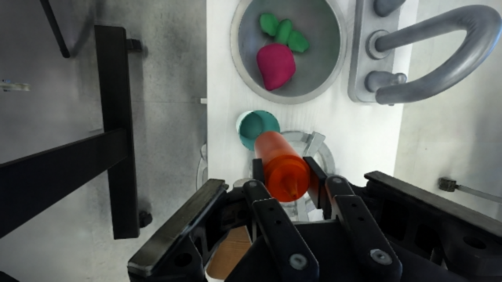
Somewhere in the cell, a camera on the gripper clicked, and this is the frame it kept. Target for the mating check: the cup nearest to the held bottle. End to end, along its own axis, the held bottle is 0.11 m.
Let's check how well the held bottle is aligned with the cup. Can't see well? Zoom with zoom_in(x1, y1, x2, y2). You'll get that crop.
zoom_in(180, 50, 340, 210)
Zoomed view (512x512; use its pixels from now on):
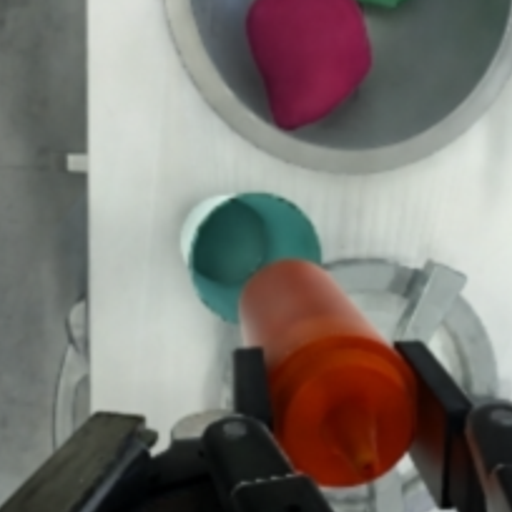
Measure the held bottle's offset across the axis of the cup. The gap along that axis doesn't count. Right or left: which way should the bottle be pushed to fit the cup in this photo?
It should be pushed to the left.
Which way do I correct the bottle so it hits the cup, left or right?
left
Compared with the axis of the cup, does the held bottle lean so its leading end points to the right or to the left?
right
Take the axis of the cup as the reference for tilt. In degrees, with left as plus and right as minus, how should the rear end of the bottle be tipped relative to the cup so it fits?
-6.8°
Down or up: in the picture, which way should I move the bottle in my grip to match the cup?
up
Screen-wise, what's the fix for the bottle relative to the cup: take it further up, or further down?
Take it further up on the screen.
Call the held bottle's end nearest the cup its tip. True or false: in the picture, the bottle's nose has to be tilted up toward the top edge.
False
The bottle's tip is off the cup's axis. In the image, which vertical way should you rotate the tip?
Down
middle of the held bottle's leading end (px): x=289, y=308
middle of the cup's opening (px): x=256, y=260
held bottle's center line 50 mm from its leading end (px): x=314, y=360
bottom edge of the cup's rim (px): x=256, y=324
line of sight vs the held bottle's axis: 17.3 degrees
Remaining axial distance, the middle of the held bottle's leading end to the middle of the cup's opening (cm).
Hard to tell when looking along the axis: roughly 1.10 to 3.70 cm. A side view would help.
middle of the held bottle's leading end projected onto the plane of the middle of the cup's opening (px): x=276, y=297
